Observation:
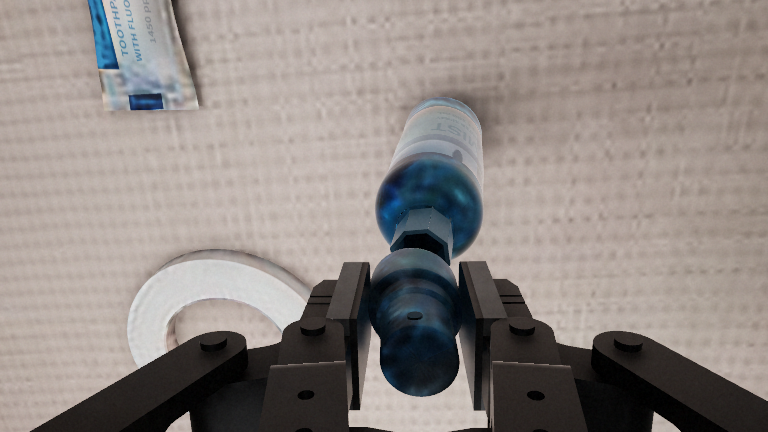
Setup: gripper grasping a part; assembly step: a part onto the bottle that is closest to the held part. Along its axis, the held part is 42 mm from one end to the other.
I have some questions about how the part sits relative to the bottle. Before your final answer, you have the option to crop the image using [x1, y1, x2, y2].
[240, 132, 540, 432]
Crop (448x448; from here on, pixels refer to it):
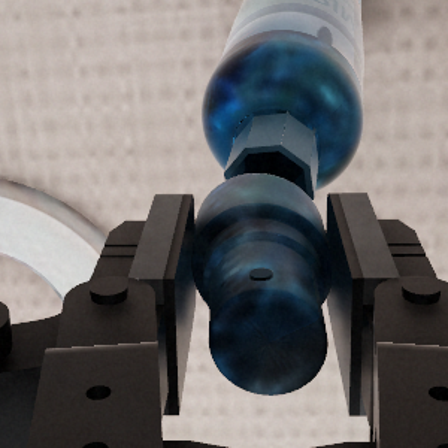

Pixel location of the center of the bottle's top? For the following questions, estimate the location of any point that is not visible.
[269, 186]

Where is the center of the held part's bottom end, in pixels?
[259, 232]

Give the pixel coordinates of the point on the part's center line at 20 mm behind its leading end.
[260, 277]

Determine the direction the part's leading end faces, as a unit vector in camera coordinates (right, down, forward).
[0.04, -0.27, 0.96]

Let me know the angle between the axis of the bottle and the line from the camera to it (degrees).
28

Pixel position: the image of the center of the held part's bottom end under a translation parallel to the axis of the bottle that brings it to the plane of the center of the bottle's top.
[267, 194]

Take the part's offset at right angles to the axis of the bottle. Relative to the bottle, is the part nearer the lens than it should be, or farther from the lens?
Farther

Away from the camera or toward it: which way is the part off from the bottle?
away

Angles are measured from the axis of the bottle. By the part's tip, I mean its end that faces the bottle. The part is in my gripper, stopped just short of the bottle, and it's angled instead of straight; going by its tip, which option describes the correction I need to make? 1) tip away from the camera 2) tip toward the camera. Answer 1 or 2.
2

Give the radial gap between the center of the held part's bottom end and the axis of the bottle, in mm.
1.8
